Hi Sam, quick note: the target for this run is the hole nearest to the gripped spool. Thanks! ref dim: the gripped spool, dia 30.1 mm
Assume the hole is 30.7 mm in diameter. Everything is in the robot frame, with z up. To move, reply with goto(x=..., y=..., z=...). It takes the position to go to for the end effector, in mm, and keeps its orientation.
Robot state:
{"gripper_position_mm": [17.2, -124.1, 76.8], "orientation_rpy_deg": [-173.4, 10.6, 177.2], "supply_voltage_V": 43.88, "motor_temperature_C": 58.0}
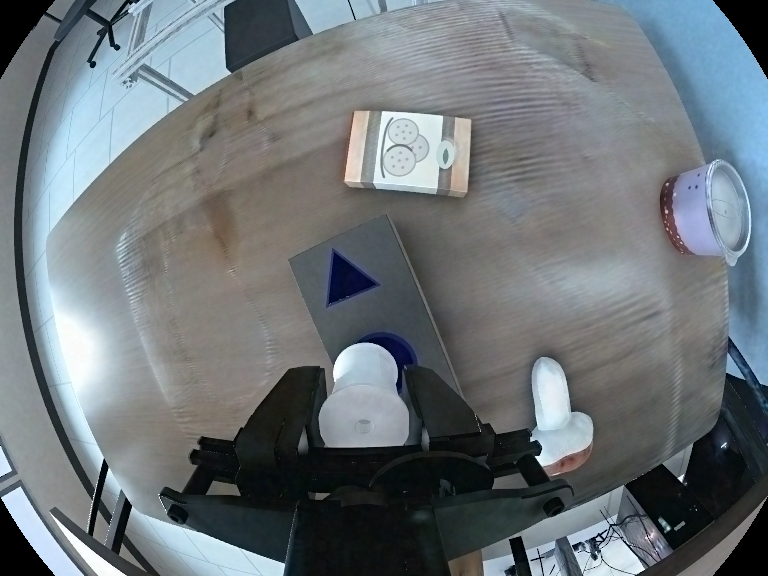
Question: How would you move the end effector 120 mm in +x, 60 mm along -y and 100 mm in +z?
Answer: goto(x=137.2, y=-184.1, z=176.8)
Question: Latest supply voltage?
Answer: 43.88 V
